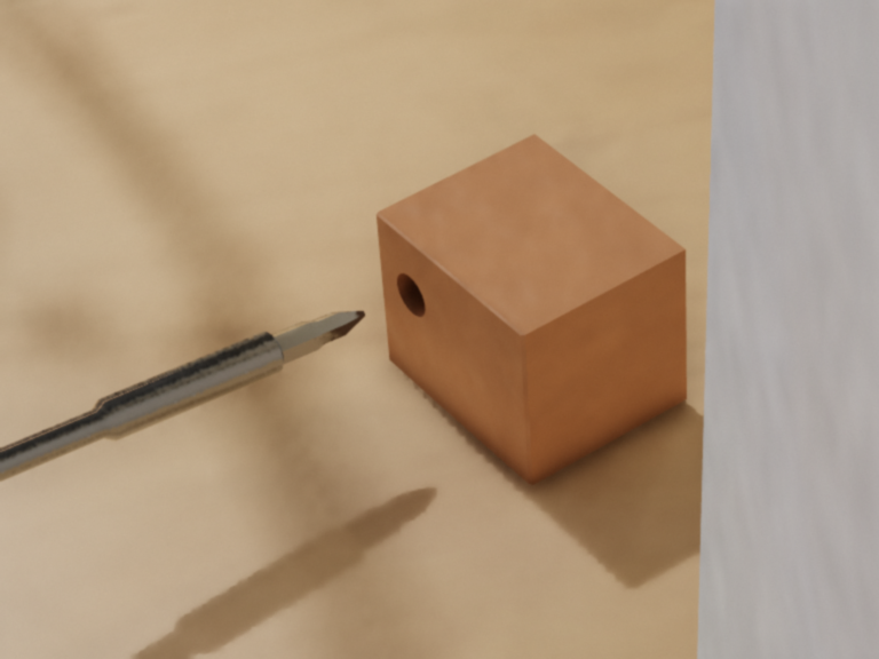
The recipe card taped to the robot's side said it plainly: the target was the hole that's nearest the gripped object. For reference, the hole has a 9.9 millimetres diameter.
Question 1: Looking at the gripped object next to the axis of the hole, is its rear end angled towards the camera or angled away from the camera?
Towards
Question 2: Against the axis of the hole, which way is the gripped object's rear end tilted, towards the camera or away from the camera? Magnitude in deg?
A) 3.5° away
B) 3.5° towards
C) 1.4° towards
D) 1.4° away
B
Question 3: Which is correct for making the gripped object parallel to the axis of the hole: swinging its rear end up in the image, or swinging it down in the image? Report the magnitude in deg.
Down, 4.1°
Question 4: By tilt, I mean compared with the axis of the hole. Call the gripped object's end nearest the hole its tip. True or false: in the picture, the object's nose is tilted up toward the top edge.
False
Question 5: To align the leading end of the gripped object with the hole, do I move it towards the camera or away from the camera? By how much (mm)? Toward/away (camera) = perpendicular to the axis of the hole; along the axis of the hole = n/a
Away, 4.8 mm
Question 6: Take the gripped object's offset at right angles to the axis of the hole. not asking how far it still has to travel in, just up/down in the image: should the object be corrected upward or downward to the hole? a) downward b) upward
a
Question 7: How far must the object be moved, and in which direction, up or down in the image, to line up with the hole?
1.2 mm down
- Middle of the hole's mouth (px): (411, 295)
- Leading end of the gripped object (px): (363, 313)
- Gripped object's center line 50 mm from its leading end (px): (151, 402)
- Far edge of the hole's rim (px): (402, 299)
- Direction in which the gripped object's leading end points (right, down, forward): [0.81, -0.35, 0.47]
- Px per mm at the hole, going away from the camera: 2.0
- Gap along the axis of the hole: 13.4 mm
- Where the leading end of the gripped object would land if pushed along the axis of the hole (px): (417, 285)
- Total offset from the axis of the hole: 4.9 mm
